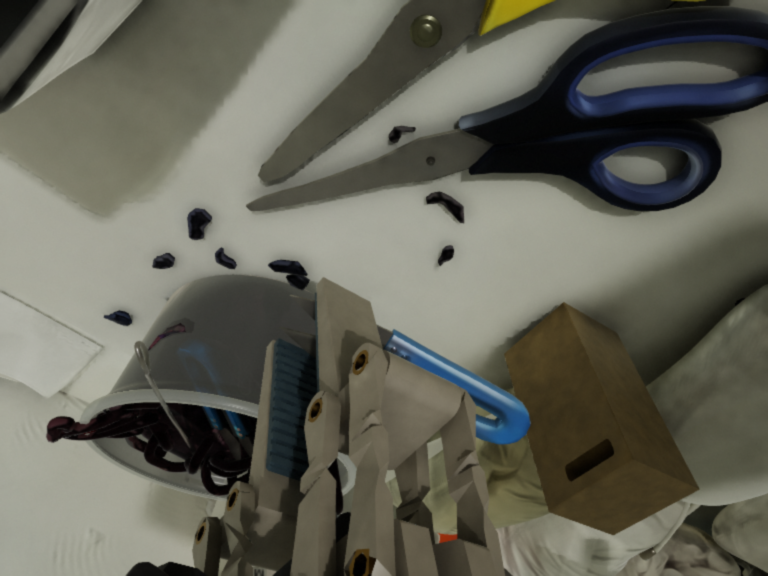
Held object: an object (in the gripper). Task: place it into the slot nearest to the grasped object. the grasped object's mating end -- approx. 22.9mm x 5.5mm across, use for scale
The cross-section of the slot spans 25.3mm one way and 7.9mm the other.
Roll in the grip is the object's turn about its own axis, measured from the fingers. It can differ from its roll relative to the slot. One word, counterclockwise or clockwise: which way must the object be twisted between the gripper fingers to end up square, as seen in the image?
clockwise
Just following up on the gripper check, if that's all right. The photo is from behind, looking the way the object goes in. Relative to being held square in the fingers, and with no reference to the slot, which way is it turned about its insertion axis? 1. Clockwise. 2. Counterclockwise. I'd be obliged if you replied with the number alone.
2
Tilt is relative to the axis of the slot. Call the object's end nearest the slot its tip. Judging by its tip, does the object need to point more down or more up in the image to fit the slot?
up
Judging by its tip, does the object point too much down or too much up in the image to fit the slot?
down
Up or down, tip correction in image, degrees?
Up 4°
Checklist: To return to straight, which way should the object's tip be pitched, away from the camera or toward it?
The tip should be pitched 10° away from the camera.
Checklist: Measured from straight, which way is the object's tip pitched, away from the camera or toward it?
The tip is pitched 10° toward the camera.
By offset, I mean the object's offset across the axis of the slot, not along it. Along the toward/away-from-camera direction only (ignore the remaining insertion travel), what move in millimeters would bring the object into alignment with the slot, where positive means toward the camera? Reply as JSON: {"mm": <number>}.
{"mm": 3}
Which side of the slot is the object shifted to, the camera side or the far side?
The far side, 3 mm.
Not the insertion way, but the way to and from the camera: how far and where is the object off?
3 mm too far from the camera
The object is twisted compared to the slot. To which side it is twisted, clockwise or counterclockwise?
Counterclockwise
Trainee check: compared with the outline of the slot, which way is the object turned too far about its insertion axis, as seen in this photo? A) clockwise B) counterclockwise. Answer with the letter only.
B
